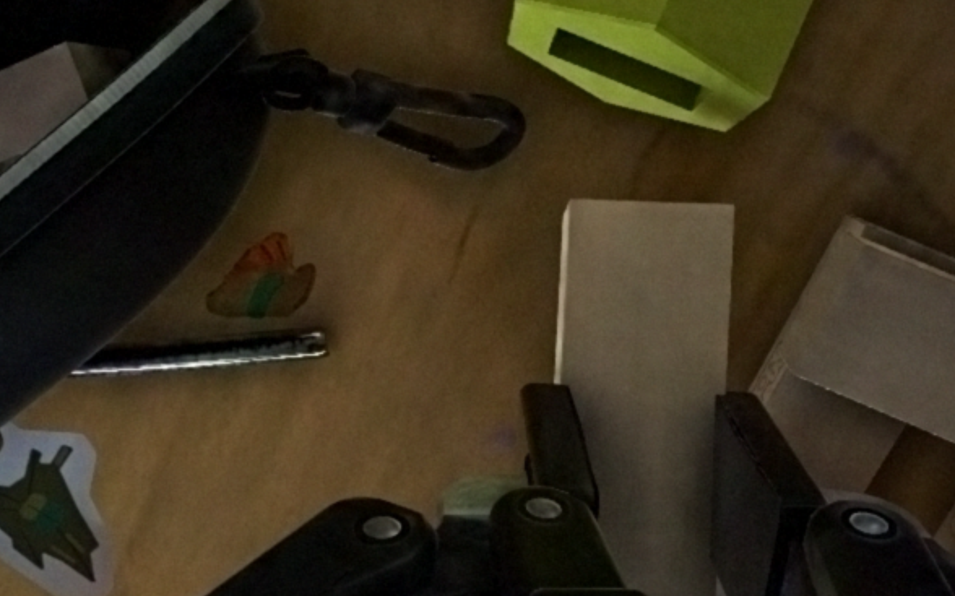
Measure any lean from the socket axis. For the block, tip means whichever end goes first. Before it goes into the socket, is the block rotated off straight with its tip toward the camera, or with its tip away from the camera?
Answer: It's rotated with its tip away from the camera.
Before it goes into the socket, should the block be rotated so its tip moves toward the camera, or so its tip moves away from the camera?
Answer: It should be rotated so its tip moves toward the camera.
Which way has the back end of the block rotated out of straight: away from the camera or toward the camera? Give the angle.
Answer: Toward the camera, 2°
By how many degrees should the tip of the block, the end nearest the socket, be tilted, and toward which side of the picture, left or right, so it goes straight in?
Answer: 20° to the right
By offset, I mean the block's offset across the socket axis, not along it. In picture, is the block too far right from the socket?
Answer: Yes
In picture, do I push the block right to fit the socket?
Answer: No
